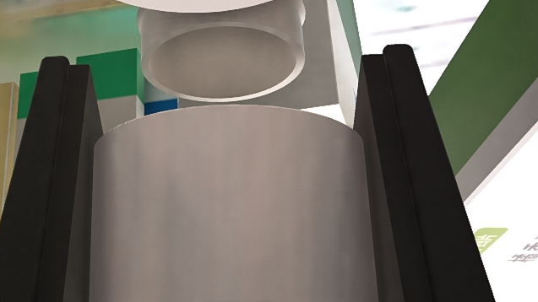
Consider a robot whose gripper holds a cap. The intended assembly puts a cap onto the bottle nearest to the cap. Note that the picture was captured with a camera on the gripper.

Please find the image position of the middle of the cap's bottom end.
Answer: [227, 152]
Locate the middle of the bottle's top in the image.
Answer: [222, 64]
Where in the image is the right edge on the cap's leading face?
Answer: [363, 149]
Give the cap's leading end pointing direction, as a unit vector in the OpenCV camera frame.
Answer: [0.00, -0.91, 0.41]
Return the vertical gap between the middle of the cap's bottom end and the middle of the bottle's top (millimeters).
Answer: 15
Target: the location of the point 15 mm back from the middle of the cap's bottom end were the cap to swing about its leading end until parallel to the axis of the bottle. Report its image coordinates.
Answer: [231, 249]
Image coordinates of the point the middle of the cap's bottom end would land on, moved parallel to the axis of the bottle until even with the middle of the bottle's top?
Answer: [223, 64]
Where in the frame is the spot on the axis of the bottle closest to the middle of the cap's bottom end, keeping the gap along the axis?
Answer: [226, 153]
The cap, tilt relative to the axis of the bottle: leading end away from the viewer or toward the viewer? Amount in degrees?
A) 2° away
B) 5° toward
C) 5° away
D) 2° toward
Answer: B
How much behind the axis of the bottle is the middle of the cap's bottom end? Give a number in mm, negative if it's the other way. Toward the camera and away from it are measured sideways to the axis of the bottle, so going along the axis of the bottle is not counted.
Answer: 0
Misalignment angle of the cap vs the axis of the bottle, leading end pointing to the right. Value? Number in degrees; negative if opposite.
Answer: 1
